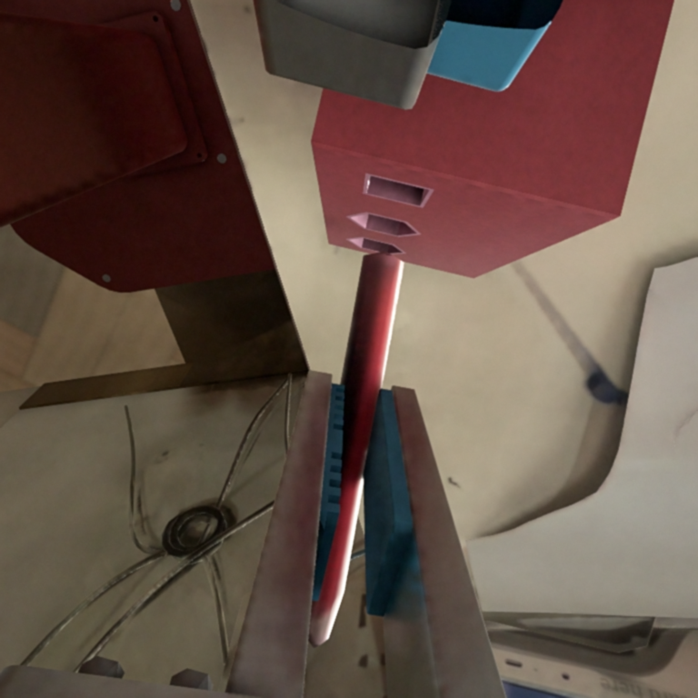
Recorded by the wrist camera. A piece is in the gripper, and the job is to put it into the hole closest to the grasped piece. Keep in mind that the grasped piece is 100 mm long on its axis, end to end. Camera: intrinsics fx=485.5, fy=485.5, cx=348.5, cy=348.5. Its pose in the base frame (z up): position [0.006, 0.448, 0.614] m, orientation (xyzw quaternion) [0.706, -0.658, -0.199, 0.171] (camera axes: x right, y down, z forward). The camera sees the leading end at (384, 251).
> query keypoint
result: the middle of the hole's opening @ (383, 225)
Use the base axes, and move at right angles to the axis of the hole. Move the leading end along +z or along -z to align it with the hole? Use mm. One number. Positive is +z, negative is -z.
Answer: 5.0

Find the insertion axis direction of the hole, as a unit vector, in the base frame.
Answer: [0.87, -0.15, -0.48]

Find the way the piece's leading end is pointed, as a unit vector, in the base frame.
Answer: [0.85, -0.10, -0.52]

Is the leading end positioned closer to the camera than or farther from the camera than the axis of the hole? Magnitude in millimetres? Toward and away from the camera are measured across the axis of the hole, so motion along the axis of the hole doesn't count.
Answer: 5.9 mm farther

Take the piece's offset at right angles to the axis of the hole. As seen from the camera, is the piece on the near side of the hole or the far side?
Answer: far

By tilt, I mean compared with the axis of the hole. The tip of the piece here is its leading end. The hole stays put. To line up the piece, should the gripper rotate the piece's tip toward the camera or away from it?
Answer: Rotate the tip 3° toward the camera.

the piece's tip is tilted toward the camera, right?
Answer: no

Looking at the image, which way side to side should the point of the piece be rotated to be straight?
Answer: Right

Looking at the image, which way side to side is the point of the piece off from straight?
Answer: Left
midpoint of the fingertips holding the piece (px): (353, 419)
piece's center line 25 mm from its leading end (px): (367, 349)
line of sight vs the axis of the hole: 77°
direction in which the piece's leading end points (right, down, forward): [0.18, -0.98, 0.02]
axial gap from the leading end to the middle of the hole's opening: 4.8 mm
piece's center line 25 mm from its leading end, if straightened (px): (362, 348)
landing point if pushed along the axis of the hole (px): (389, 232)
